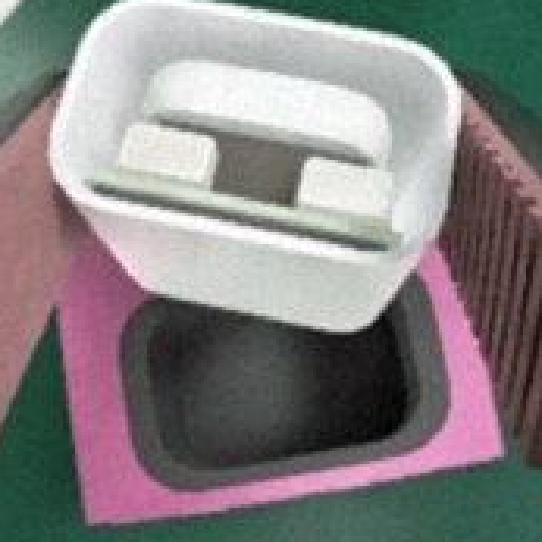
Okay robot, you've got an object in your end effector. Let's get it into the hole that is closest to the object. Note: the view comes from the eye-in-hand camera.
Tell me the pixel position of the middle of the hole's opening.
(281, 373)

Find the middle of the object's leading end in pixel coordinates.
(262, 236)

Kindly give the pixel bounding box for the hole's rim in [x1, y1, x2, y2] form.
[147, 277, 419, 469]

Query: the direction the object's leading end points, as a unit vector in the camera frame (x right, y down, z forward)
[0.01, 0.26, 0.96]

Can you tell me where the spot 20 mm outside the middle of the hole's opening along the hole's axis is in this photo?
(270, 360)

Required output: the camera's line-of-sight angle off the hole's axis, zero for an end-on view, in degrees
7.1

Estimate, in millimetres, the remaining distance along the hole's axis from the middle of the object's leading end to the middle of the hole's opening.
Can't tell exactly when looking along the axis: roughly 7 to 22 mm. A look from the side would settle it.

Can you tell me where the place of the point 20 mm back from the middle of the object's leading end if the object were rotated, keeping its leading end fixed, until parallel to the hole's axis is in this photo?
(247, 199)

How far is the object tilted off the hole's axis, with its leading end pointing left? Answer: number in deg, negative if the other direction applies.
5.0

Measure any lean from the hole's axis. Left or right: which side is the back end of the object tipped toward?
Right

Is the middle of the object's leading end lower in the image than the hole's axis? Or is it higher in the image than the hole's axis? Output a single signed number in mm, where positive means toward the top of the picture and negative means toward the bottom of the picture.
21.0

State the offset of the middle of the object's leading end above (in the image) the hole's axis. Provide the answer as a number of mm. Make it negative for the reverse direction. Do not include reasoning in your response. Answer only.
21.0

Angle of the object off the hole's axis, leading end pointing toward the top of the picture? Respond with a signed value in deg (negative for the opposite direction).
-1.3

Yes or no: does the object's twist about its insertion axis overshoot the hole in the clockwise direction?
Yes

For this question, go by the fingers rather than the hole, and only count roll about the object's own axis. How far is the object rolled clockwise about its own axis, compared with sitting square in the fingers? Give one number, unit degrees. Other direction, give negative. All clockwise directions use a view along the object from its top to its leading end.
12.7
